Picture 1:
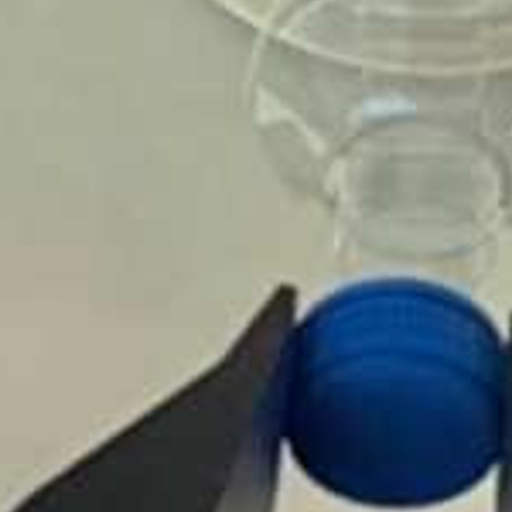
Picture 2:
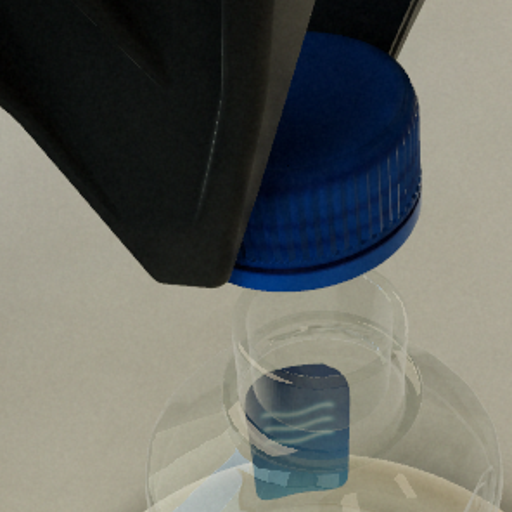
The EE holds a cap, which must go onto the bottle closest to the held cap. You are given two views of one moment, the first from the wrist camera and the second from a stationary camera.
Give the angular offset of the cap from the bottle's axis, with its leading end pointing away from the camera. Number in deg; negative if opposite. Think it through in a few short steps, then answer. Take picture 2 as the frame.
Leading end at (297, 206)
10 mm back along its center line: (289, 142)
If it were straight, that would be at (294, 143)
The difference has a component of 1.9 px away from the camera
At about 5.16 px/mm, that's 1.9 / 5.16 = 0.4 mm
Its back end leans asin(0.4 / 10) = 2° that way, so its leading end points towards the camera
Answer: -2
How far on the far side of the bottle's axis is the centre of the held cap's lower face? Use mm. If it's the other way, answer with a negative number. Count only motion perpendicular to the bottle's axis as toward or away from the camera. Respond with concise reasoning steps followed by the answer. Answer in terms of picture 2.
Picture 2: leading end at (297, 206), bottle at (319, 318)
Picture 1: leading end at (397, 360), bottle at (416, 259)
Let g be the gap along the axis, d the offset away from picture 2's camera, and s the offset to the right in picture 2
s ≈ -2.6 mm
In picture 2 it looks 14.5 mm out along the axis: 0.67 g + 0.74 d + 0.01 s = 14.5
In picture 1 it looks 14.7 mm out along the axis: 0.69 g - 0.35 d + 0.63 s = 14.7
Solving: g = 23.0 mm, d = -1.2 mm
Answer: -1.2
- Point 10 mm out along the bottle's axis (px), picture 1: (415, 304)
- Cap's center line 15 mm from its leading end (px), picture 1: (394, 435)
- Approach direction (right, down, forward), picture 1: [0.02, -0.74, 0.67]
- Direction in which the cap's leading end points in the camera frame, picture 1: [0.02, -0.69, 0.73]
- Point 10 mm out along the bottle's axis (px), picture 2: (318, 270)
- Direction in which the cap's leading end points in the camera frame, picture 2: [0.12, 0.66, 0.75]
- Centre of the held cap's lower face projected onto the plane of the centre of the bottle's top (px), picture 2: (302, 324)
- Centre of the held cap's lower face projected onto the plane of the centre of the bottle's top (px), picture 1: (402, 251)
